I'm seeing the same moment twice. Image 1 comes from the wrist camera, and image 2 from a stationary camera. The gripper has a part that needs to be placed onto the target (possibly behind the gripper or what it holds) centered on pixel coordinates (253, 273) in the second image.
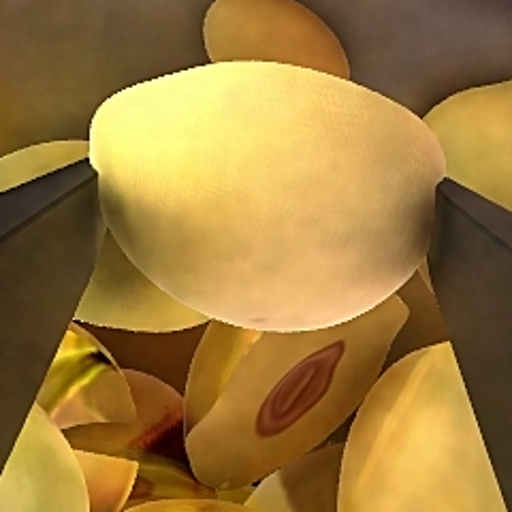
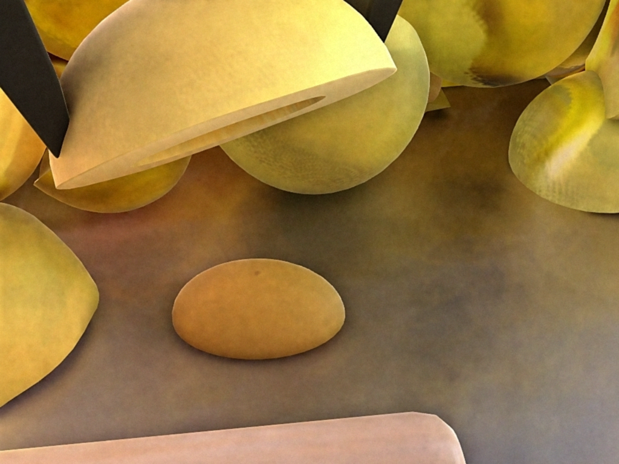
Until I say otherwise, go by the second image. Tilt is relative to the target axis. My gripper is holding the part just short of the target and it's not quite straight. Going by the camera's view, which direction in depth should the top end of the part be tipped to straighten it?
Toward the camera
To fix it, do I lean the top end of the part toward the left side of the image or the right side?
Right side
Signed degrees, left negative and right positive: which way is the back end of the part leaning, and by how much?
-11°
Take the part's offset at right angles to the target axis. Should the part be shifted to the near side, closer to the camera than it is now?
Yes
